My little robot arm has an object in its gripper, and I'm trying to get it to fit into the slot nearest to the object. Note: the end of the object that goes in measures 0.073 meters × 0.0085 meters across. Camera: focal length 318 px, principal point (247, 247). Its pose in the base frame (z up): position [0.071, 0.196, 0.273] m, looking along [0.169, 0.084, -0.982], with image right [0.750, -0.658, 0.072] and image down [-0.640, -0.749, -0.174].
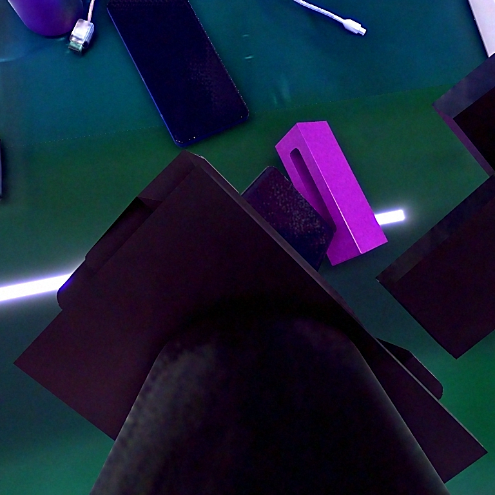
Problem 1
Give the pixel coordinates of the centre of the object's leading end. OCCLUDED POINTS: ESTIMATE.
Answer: (301, 200)
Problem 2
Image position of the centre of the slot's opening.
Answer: (312, 190)
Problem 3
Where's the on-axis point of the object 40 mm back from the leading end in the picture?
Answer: (282, 229)
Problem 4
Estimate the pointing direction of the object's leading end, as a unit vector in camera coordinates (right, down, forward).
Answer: [0.44, -0.59, 0.67]
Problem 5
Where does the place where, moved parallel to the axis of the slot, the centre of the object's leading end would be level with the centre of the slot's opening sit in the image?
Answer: (317, 196)
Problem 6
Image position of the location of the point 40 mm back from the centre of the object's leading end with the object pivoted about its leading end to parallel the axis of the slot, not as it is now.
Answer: (262, 210)
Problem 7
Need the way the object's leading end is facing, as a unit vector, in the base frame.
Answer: [0.82, 0.21, -0.52]
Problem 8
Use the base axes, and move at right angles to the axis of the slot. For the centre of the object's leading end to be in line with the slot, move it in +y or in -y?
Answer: +y
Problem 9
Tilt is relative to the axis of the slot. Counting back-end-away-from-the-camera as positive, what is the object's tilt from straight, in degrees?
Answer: -16 degrees
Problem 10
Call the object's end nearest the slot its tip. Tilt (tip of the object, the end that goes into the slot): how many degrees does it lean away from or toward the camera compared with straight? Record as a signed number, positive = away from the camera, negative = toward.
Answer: 16°
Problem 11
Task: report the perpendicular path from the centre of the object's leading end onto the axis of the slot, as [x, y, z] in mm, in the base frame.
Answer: [0.9, 5.7, -1.7]
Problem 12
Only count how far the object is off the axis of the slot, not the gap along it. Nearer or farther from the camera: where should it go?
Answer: farther
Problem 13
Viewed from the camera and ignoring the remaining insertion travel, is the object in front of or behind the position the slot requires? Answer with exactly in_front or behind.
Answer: in_front
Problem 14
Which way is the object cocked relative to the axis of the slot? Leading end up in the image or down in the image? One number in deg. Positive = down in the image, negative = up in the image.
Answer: -23
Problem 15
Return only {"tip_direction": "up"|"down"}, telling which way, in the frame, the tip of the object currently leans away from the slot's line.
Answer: {"tip_direction": "up"}
